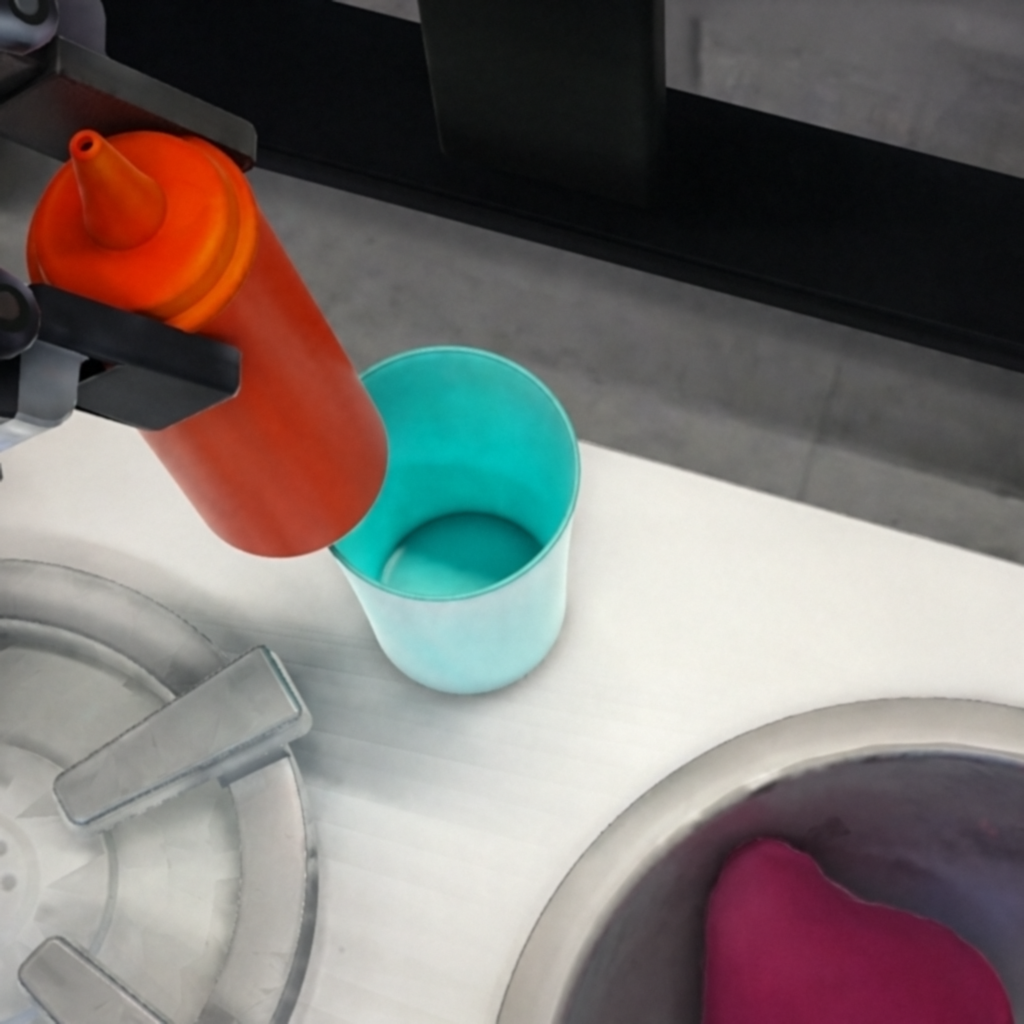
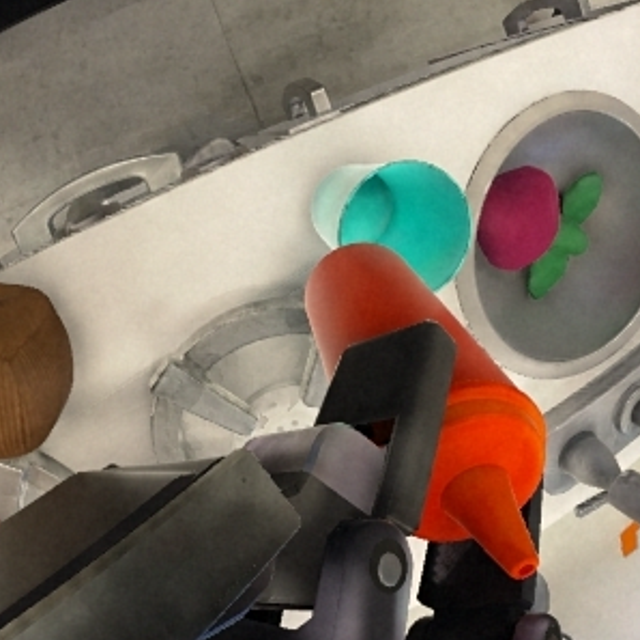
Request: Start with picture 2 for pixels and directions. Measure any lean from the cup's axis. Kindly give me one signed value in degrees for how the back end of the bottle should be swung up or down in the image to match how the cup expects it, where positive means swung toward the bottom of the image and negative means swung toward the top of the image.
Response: -4°
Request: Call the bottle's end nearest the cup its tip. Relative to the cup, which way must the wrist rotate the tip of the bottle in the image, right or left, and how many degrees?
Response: Left, 5 degrees
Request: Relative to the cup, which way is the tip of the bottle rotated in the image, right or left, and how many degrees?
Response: Right, 5 degrees
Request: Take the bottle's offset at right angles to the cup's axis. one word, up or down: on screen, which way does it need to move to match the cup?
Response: up
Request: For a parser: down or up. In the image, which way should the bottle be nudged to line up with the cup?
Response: up
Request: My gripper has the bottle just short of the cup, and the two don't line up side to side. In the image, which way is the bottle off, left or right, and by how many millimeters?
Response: Left, 19.0 mm
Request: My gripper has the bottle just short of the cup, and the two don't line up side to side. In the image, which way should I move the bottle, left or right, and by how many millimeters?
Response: Right, 19.0 mm
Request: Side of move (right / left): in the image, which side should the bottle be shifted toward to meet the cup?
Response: Right
